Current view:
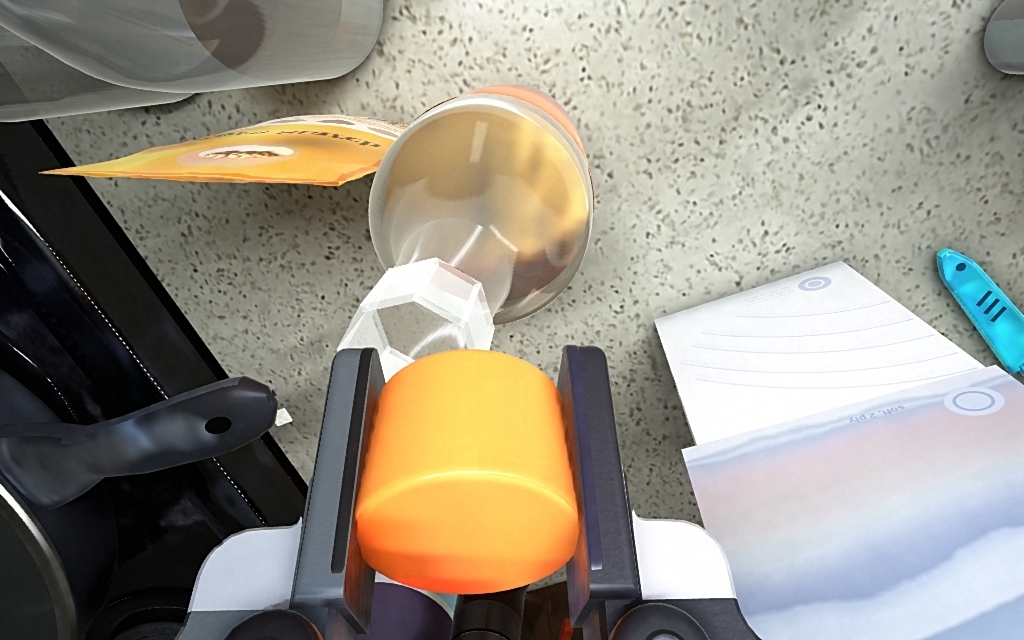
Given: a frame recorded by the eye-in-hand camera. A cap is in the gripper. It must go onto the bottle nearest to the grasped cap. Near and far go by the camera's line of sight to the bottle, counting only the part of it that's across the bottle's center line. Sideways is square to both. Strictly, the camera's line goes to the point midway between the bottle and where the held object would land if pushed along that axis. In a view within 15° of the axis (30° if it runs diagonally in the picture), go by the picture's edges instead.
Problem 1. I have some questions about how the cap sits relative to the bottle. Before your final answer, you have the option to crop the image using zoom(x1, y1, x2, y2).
zoom(290, 190, 740, 640)
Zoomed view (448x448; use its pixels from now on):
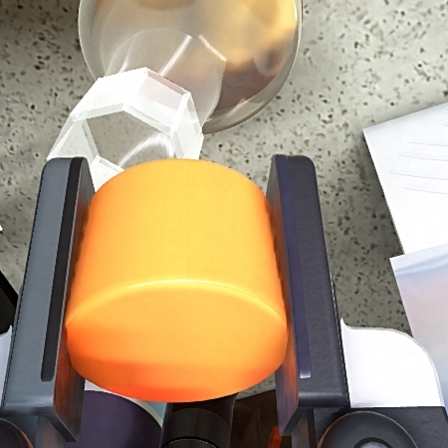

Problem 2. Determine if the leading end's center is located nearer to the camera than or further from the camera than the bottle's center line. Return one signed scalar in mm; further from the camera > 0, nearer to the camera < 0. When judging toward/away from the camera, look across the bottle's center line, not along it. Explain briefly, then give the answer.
Leading end at (180, 223), bottle at (119, 170)
Gap along the axis ≈ 7.8 mm
Pushed straight on, it lands at (186, 199)
Its miss has a component of 4.3 px further from the camera
Scale that way ≈ 4.94 px/mm
Offset = 4.3 / 4.94 = 0.9 mm
Answer: +0.9

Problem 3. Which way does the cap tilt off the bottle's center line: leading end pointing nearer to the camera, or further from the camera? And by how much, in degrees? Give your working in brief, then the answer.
Leading end at (180, 223)
20 mm back along its center line: (178, 333)
If it were straight, that would be at (159, 304)
The difference has a component of 26.8 px further from the camera
At about 5.75 px/mm, that's 26.8 / 5.75 = 4.7 mm
Its back end leans asin(4.7 / 20) = 14° that way, so its leading end points nearer to the camera
Answer: nearer, 14°

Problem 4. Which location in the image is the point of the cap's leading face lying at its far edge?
(152, 276)

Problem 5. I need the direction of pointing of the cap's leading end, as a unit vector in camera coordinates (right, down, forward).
[-0.04, -0.65, 0.76]
